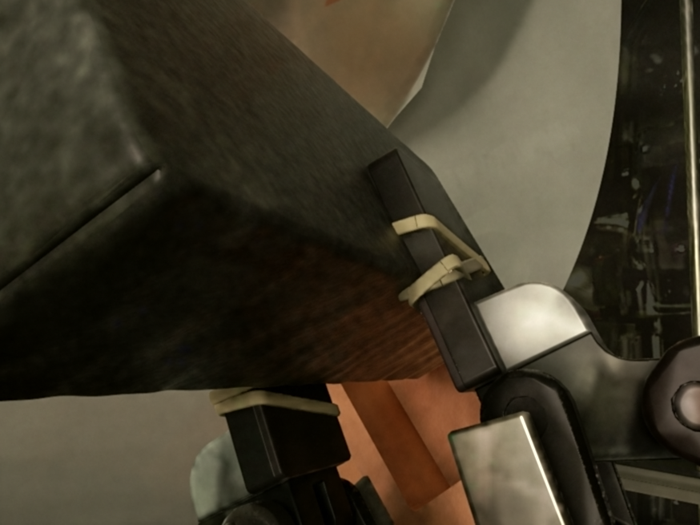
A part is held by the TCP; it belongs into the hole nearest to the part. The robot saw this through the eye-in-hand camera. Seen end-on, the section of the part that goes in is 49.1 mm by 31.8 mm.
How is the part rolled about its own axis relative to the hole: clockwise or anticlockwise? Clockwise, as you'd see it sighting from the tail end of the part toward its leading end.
clockwise

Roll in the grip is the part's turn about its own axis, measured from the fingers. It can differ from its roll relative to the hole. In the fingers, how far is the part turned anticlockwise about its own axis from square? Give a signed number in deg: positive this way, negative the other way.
4

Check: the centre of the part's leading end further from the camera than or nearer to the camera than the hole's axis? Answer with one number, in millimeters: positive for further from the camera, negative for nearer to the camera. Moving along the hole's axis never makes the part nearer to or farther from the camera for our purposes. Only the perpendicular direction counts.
-1.2

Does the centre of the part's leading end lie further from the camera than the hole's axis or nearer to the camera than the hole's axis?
nearer

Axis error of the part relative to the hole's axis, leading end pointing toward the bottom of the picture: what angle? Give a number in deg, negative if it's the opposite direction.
-3

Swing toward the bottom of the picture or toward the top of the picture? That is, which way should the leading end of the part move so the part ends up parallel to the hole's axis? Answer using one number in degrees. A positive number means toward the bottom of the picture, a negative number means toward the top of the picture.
3
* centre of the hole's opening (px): [411, 399]
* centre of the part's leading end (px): [426, 270]
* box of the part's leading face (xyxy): [345, 172, 520, 376]
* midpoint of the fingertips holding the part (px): [314, 220]
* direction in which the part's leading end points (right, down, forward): [0.36, 0.22, 0.91]
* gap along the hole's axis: 16.6 mm
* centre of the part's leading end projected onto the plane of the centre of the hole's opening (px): [445, 281]
